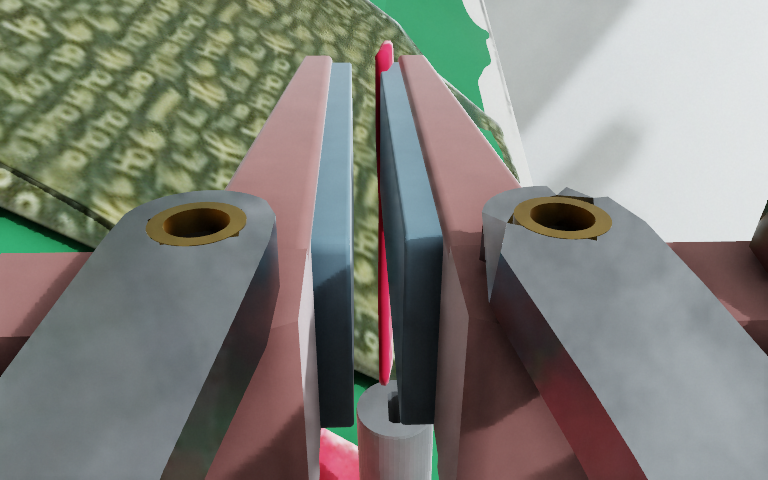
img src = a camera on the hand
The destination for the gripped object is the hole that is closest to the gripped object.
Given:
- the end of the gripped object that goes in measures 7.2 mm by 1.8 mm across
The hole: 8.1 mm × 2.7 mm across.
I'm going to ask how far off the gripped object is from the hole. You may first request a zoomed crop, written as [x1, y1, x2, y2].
[290, 210, 550, 470]
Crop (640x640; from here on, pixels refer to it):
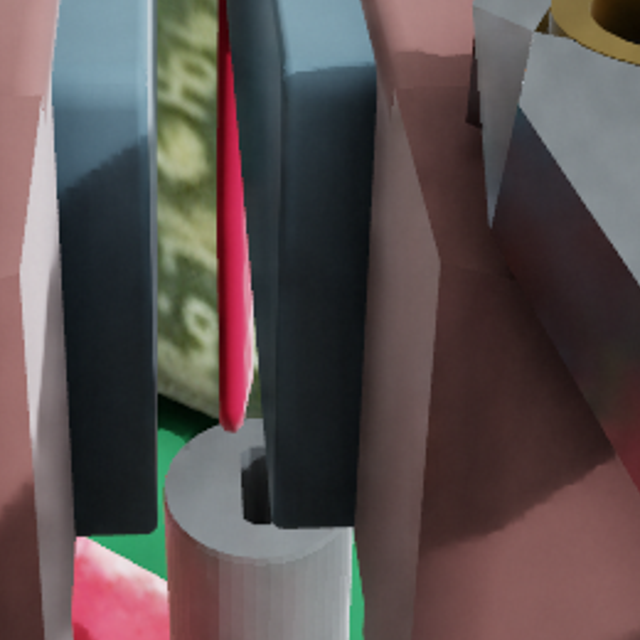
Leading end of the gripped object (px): (236, 410)
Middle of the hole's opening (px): (258, 484)
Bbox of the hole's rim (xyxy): [240, 446, 278, 524]
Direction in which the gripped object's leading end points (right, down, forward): [0.00, 0.90, 0.44]
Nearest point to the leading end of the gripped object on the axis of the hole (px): (258, 453)
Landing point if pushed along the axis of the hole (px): (236, 441)
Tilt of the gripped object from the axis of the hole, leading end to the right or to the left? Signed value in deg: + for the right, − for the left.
-1
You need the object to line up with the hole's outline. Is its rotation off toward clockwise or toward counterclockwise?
It's off toward clockwise.
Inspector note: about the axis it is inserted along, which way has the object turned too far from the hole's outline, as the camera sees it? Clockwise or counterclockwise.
clockwise
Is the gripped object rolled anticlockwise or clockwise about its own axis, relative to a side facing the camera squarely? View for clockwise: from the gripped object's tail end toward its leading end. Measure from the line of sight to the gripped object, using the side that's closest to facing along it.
Clockwise
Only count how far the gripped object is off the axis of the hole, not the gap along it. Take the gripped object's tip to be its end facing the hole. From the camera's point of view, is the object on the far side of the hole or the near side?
The far side
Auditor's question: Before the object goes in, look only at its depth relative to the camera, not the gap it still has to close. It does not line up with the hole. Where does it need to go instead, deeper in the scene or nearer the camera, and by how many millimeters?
Nearer the camera, 4.6 mm
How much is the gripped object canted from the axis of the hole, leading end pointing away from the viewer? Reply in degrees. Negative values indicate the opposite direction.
-6
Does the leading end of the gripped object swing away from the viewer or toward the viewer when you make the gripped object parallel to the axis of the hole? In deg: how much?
Away, 6°
